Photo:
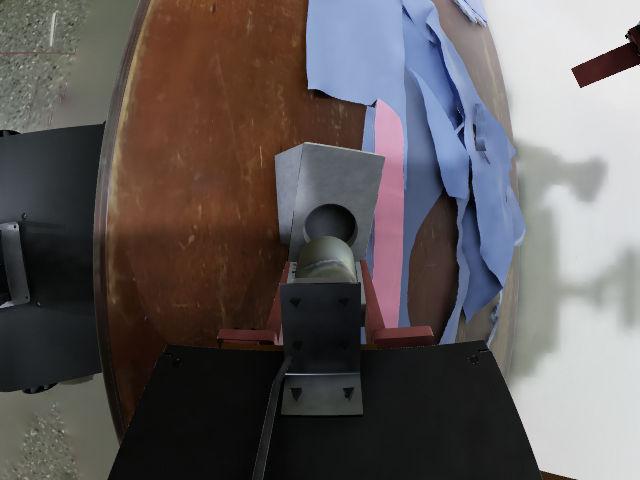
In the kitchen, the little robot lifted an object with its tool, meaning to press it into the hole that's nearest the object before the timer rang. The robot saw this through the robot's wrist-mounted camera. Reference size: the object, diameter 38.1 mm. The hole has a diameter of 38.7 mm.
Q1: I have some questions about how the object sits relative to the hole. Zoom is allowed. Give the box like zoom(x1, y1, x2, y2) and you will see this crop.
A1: zoom(250, 170, 400, 320)
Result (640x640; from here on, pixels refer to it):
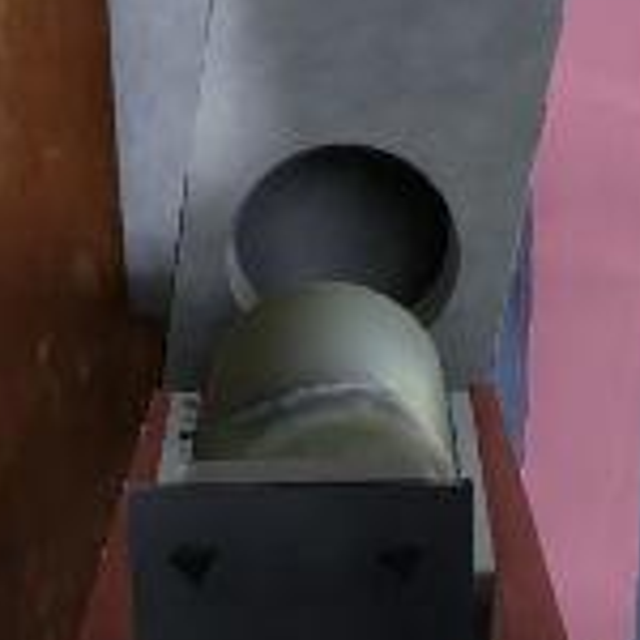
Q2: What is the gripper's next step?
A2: Tilt the object's rear end 3 deg toward the viewer, pivoting on its leading end. Shift the object 4 mm to the right and 20 mm toward the viewer. Then guide it straight in.
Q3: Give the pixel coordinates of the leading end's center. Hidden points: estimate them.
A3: (326, 385)
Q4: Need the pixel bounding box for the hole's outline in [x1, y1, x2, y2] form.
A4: [227, 143, 460, 366]
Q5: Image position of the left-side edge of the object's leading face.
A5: (212, 388)
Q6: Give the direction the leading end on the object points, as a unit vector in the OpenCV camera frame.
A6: [0.02, -0.38, 0.92]
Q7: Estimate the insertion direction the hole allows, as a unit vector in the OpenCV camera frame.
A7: [0.01, -0.32, 0.95]
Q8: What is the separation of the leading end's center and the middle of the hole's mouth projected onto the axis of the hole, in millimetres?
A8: 7 mm
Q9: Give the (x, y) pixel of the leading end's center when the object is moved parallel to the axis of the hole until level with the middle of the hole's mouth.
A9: (326, 368)
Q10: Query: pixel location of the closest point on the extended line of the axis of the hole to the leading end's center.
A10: (344, 271)
